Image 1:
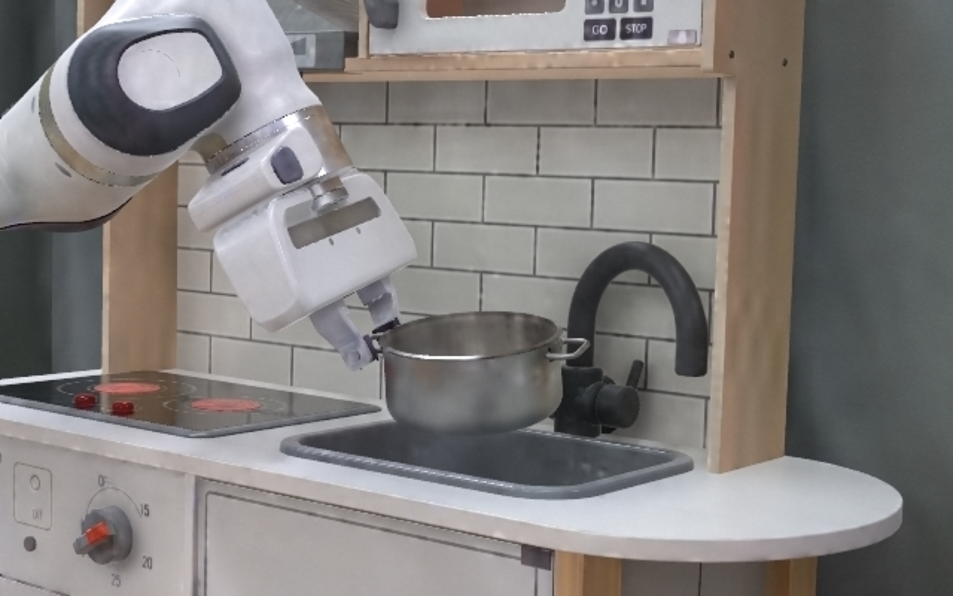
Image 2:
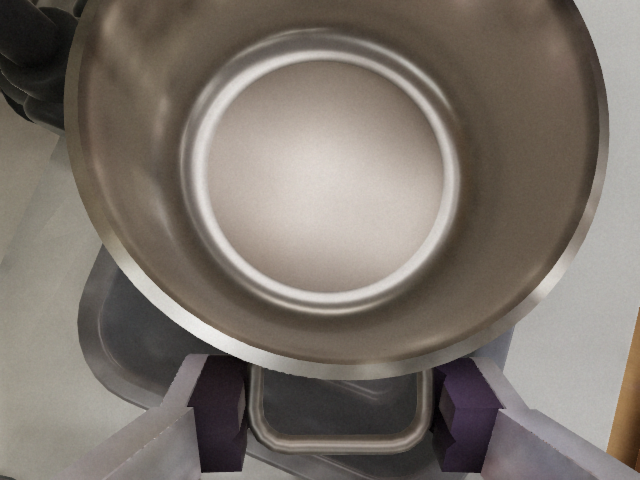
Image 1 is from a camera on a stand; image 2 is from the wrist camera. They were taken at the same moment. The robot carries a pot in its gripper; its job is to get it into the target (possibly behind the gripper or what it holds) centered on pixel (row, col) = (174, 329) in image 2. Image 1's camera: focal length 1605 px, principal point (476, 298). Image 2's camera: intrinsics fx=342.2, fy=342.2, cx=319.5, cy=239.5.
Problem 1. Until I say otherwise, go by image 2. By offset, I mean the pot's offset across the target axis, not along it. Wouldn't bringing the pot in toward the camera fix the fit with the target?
No
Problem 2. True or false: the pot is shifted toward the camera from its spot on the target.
True
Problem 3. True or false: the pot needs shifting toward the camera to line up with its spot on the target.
False
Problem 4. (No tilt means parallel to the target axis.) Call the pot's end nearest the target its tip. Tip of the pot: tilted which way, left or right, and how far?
9° to the left
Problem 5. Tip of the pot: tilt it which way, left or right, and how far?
9° to the right
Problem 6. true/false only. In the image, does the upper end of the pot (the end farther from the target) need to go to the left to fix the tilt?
true
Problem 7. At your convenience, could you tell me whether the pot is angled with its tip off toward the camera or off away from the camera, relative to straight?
Away
